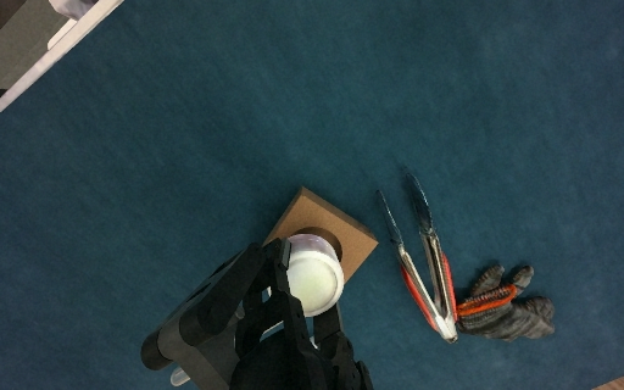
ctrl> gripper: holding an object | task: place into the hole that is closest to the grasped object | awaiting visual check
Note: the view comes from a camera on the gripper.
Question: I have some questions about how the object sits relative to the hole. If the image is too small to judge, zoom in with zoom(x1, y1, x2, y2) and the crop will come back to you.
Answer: zoom(210, 170, 370, 330)
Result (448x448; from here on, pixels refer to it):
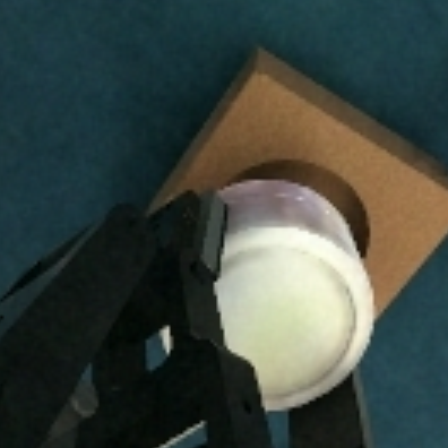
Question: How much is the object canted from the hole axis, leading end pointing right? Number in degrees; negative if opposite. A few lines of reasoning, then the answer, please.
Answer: Leading end at (263, 262)
30 mm back along its center line: (269, 322)
If it were straight, that would be at (262, 326)
The difference has a component of 6.6 px right
At about 3.64 px/mm, that's 6.6 / 3.64 = 1.8 mm
Its back end leans asin(1.8 / 30) = 3° that way, so its leading end points left
Final answer: -3
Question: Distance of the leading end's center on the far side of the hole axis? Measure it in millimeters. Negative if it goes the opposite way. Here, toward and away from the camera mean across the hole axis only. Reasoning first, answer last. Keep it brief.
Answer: Leading end at (263, 262), hole at (286, 236)
Gap along the axis ≈ 20.0 mm
Pushed straight in, it lands at (263, 229)
Its miss has a component of 7.9 px toward the camera
Scale that way ≈ 2.47 px/mm
Offset = 7.9 / 2.47 = 3.2 mm
Final answer: -3.2
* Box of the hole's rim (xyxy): [201, 159, 369, 308]
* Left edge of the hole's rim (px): (201, 239)
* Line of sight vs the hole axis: 32 deg
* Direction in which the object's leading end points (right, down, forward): [-0.09, -0.23, 0.97]
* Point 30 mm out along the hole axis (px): (288, 289)
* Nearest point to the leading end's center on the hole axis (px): (287, 270)
